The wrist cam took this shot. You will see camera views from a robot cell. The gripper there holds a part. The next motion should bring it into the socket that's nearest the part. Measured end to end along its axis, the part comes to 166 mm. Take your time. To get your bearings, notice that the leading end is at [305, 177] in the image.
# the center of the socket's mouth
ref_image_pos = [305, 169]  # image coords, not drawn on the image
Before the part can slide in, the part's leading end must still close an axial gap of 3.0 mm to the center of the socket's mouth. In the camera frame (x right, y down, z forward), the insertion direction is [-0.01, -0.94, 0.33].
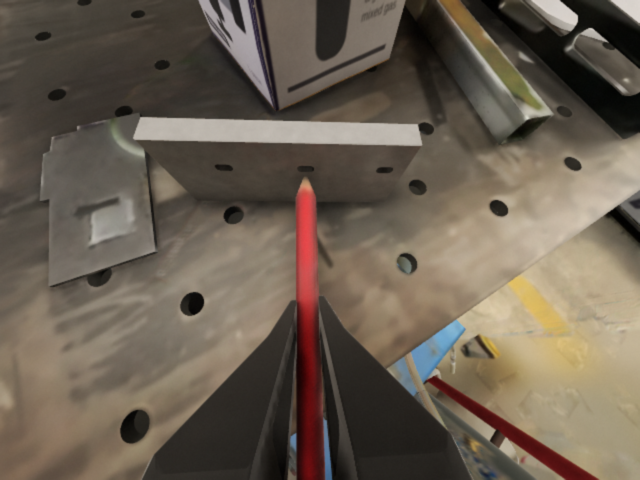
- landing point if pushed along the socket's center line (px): [305, 173]
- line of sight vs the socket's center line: 52°

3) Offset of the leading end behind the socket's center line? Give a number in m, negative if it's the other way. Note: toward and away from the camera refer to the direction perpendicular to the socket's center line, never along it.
0.0046

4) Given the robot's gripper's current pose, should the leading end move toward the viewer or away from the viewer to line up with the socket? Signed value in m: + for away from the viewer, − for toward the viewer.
-0.0046
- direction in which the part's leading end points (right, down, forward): [-0.04, -0.96, 0.29]

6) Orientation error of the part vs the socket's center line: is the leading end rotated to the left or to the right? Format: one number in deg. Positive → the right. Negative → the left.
-1

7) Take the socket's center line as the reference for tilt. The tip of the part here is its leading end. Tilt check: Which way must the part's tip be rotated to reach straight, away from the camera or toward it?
The tip must be rotated 2° away from the camera.
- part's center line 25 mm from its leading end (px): [306, 212]
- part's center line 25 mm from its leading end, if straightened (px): [305, 211]
